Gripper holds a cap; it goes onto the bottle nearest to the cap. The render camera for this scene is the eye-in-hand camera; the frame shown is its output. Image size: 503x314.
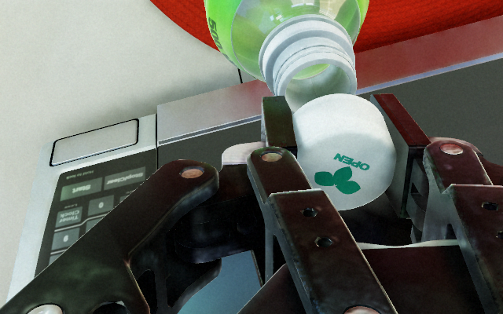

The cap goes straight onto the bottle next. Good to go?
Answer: Not yet. Swing the cap's back end 3° right and 5° away from the camera, pivoting on its leading end. Then slide it straight on.
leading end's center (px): [333, 134]
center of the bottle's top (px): [318, 92]
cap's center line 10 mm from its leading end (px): [339, 156]
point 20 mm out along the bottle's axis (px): [332, 132]
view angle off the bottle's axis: 39°
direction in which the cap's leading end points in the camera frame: [-0.05, -0.63, 0.77]
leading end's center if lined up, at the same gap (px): [333, 135]
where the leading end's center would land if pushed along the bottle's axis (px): [318, 91]
